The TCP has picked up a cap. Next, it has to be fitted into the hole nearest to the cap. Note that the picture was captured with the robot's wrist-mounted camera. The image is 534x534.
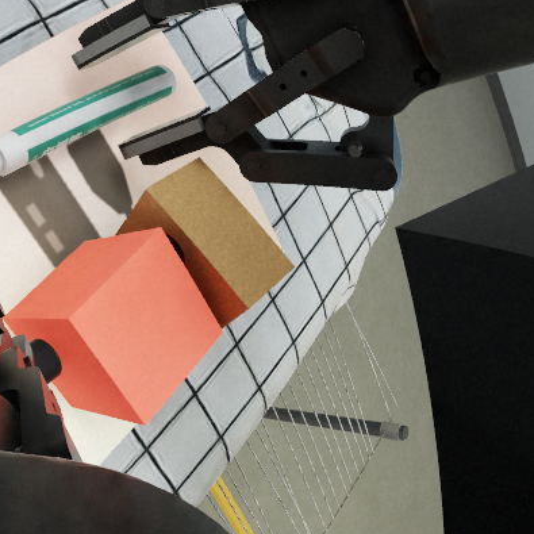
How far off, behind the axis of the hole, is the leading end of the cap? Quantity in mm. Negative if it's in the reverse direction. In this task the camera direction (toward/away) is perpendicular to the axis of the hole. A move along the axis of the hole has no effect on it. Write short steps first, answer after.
Leading end at (46, 357), hole at (167, 252)
Gap along the axis ≈ 61.9 mm
Pushed straight in, it lands at (162, 271)
Its miss has a component of 15.2 px away from the viewer
Scale that way ≈ 1.53 px/mm
Offset = 15.2 / 1.53 = 9.9 mm
So: 9.9

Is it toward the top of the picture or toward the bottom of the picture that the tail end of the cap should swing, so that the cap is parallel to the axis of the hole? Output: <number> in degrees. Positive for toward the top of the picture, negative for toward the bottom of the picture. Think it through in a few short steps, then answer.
Leading end at (46, 357)
10 mm back along its center line: (25, 372)
If it were straight, that would be at (24, 373)
The difference has a component of 0.5 px toward the top of the picture
At about 2.93 px/mm, that's 0.5 / 2.93 = 0.2 mm
Its tail end leans asin(0.2 / 10) = 1° that way, so its leading end points toward the bottom of the picture
So: -1

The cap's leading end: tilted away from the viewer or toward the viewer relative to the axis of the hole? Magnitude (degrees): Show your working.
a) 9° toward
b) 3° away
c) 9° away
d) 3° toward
Leading end at (46, 357)
10 mm back along its center line: (25, 372)
If it were straight, that would be at (24, 373)
The difference has a component of 1.5 px toward the viewer
At about 0.98 px/mm, that's 1.5 / 0.98 = 1.5 mm
Its tail end leans asin(1.5 / 10) = 9° that way, so its leading end points away from the viewer
So: c

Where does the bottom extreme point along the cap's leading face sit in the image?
(59, 376)

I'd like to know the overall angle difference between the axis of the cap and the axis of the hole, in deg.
9°
